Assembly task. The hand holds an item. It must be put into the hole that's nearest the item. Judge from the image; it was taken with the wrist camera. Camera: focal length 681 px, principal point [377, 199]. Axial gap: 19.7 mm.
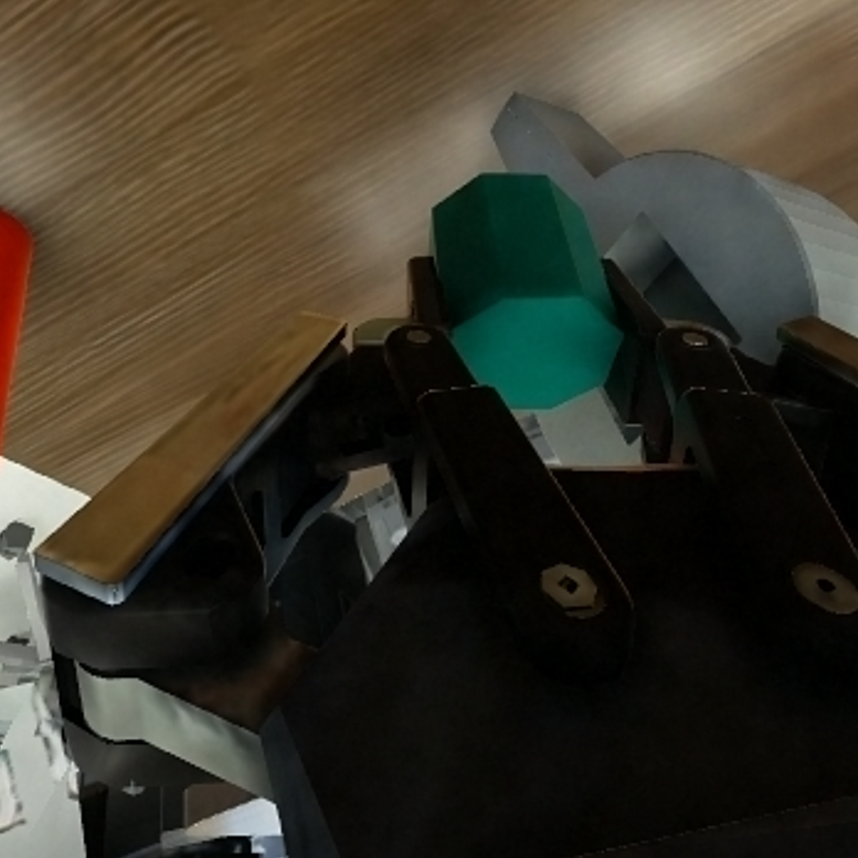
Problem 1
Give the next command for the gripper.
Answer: Swing the item's back end 21.7° down in the image and 8.3° farther from the camera, pivoting on its leading end. Roll it 6.6° counterclockwise, as seen from its back end. Move the item 3.8 mm up in the image and 4.4 mm closer to the camera. Then slide it straight in.

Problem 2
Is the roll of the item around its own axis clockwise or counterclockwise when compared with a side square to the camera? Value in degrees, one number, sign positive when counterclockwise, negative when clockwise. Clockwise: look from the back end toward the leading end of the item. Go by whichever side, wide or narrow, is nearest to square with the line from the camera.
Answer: -28.0
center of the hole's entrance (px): [635, 324]
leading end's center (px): [561, 326]
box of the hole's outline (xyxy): [557, 209, 743, 446]
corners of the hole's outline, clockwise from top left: [642, 209], [743, 339], [628, 446], [557, 313]
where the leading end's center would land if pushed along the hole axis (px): [620, 337]
